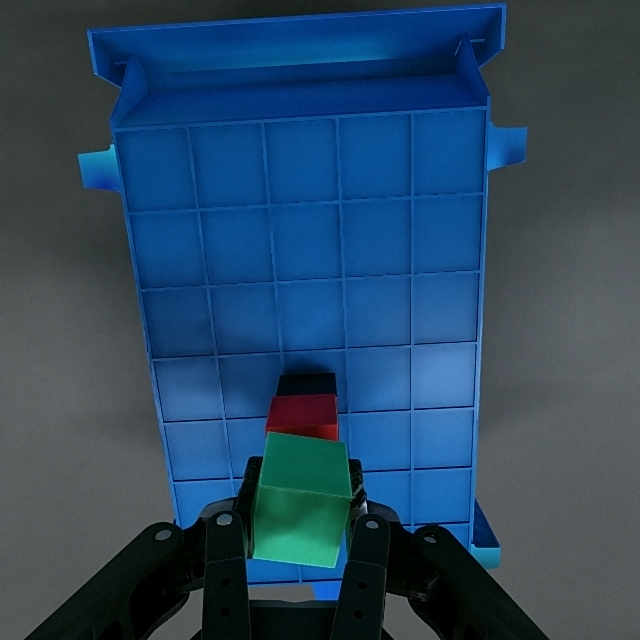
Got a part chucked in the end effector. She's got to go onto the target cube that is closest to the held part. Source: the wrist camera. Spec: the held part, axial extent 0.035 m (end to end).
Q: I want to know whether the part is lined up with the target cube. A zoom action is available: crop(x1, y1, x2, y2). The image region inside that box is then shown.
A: crop(210, 390, 400, 580)
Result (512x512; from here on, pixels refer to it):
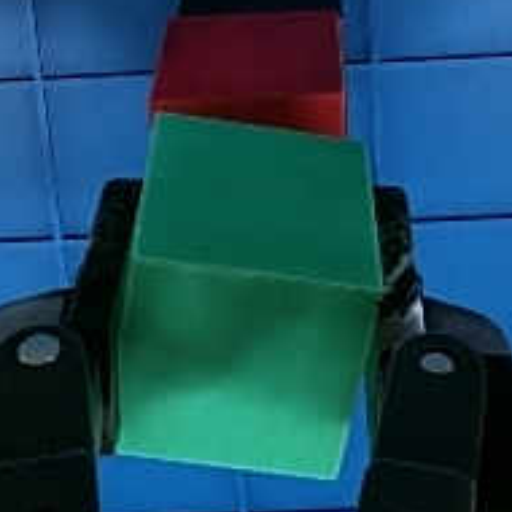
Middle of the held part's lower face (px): (244, 212)
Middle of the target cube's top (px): (251, 183)
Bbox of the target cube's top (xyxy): [146, 91, 352, 271]
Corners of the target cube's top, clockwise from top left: (146, 100), (345, 91), (352, 263), (161, 271)
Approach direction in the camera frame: [0.00, -0.27, 0.96]
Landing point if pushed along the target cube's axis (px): (248, 162)

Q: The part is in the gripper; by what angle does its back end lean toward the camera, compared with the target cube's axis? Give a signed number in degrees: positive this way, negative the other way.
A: -4.1

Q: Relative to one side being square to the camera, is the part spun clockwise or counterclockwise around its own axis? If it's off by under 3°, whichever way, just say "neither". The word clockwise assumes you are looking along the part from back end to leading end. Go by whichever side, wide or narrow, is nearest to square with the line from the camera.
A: Clockwise

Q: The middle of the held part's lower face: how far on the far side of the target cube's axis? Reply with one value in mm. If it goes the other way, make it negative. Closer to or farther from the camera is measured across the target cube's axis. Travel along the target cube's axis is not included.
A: -4.3

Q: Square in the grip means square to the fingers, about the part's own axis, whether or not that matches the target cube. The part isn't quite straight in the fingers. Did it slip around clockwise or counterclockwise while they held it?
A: It slipped around clockwise, 9.8 degrees.

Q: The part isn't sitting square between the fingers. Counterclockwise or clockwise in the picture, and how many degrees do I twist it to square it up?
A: Counterclockwise, 9.8°

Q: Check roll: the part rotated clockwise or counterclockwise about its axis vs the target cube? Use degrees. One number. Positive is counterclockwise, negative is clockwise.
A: -12.9

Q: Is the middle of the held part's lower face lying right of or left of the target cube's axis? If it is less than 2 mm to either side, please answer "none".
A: none

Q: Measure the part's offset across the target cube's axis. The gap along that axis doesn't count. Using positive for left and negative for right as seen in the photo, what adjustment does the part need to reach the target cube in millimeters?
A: -0.8 mm
